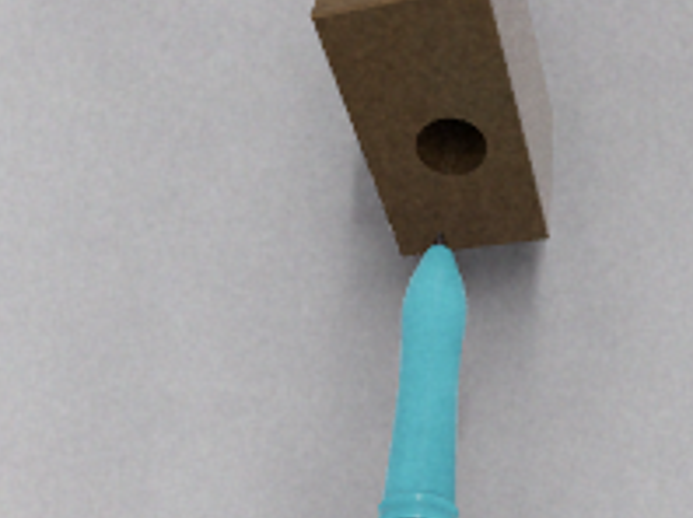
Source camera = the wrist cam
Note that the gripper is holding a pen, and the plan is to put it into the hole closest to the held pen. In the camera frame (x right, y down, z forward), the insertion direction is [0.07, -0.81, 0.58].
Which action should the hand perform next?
Tilt the pen's back end 2° left, pivoting on its leading end. Shift the pen 9.7 mm toward the camera. Then guide it straight in.

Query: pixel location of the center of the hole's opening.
(451, 147)

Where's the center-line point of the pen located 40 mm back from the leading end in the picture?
(423, 441)

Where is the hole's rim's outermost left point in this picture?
(415, 142)

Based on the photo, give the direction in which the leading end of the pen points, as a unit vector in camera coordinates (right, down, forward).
[0.03, -0.83, 0.55]

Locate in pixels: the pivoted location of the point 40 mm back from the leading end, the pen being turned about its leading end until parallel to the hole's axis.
(411, 435)

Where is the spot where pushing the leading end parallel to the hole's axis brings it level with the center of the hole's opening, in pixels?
(446, 194)
